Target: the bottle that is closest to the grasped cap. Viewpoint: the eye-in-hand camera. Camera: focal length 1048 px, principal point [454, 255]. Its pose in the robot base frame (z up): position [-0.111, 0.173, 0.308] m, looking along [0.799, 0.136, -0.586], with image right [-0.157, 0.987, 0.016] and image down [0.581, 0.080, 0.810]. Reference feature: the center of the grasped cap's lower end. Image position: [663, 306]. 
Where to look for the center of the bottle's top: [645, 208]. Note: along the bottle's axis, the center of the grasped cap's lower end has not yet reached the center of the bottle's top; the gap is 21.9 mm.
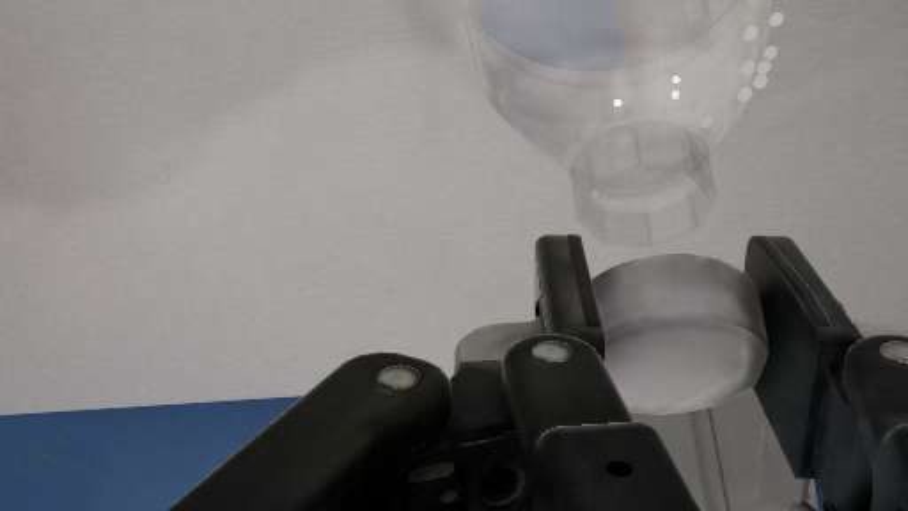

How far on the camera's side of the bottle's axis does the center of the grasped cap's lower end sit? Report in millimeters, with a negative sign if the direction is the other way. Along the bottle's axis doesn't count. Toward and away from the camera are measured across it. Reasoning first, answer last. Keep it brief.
Leading end at [663, 306], bottle at [645, 208]
Gap along the axis ≈ 21.9 mm
Pushed straight on, it lands at [646, 198]
Its miss has a component of 9.2 px toward the camera
Scale that way ≈ 3.56 px/mm
Offset = 9.2 / 3.56 = 2.6 mm
=> 2.6
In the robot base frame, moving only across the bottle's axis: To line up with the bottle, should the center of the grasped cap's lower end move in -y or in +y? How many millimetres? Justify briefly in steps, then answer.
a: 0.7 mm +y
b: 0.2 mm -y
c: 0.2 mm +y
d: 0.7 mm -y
Move right ≈ -0.3 mm, along [-0.39, 0.92, 0.00]
Move away from the camera ≈ 2.6 mm, along [0.92, 0.39, 0.00]
y: -0.3 × 0.92 + 2.6 × 0.39 = 0.7 mm
=> a
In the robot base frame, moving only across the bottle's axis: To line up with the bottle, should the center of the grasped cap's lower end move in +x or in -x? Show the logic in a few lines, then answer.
Move right ≈ -0.3 mm, along [-0.39, 0.92, 0.00]
Move away from the camera ≈ 2.6 mm, along [0.92, 0.39, 0.00]
x: -0.3 × -0.39 + 2.6 × 0.92 = 2.5 mm
=> +x
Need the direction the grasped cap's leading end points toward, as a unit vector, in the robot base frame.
[0.01, 0.03, -1.00]
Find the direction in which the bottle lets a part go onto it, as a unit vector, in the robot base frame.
[0.00, 0.00, -1.00]
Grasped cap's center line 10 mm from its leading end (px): [670, 360]
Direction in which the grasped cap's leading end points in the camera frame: [0.01, -0.80, 0.60]
